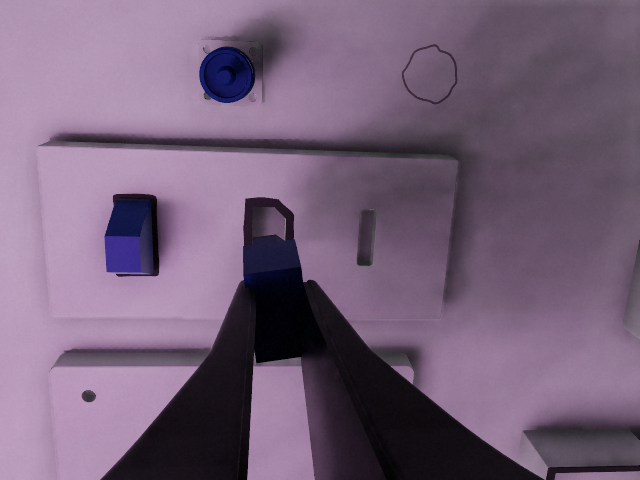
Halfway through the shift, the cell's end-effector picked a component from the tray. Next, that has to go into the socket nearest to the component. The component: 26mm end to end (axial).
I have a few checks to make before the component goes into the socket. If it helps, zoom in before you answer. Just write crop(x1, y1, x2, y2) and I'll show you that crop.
crop(170, 160, 350, 340)
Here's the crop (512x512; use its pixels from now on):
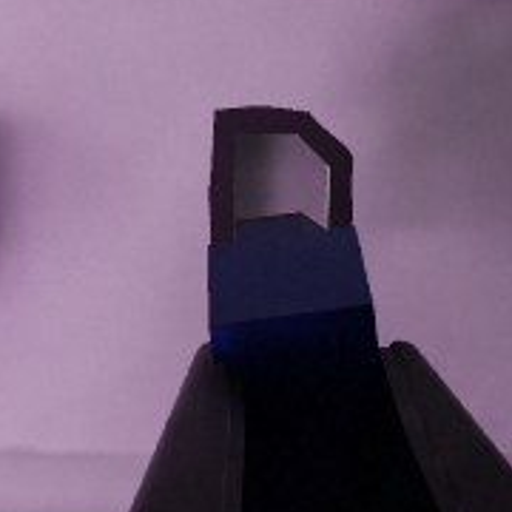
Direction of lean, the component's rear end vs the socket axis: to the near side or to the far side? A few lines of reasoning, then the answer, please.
Leading end at (290, 302)
20 mm back along its center line: (303, 405)
If it were straight, that would be at (295, 388)
The difference has a component of 17.5 px to the far side
At about 12.13 px/mm, that's 17.5 / 12.13 = 1.4 mm
Its rear end leans asin(1.4 / 20) = 4° that way, so its leading end points to the near side
Final answer: far side
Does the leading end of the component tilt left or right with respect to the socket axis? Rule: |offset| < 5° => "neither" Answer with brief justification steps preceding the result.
Leading end at (290, 302)
20 mm back along its center line: (303, 405)
If it were straight, that would be at (295, 388)
The difference has a component of 6.6 px right
At about 13.1 px/mm, that's 6.6 / 13.1 = 0.5 mm
Its rear end leans asin(0.5 / 20) = 1° that way, so its leading end points left
Final answer: neither
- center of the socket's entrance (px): (281, 221)
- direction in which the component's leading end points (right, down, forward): [-0.12, -0.35, 0.93]
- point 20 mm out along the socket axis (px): (284, 284)
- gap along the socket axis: 24.7 mm
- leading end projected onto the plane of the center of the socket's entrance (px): (286, 222)
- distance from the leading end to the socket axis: 0.5 mm
